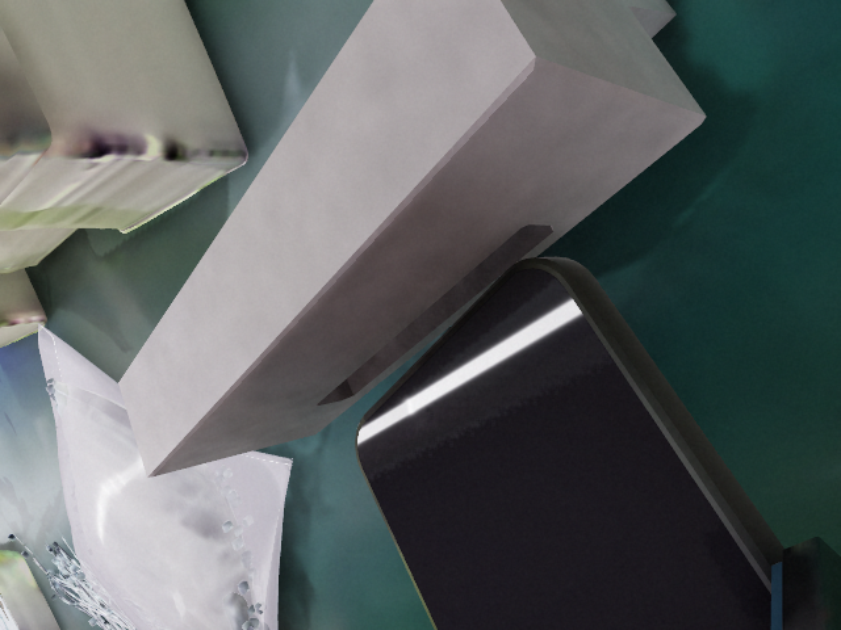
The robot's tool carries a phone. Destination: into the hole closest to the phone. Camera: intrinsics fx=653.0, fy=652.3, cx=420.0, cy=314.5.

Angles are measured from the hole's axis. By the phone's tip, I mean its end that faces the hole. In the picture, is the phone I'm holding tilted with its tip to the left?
Yes
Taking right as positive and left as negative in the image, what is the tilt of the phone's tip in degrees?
-3°
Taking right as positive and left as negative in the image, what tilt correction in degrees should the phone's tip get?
3°
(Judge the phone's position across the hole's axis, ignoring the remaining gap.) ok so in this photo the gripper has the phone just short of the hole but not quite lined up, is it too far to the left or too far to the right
too far to the right
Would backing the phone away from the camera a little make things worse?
No
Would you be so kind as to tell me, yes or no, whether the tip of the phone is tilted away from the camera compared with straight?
Yes
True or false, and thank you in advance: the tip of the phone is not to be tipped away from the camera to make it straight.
True
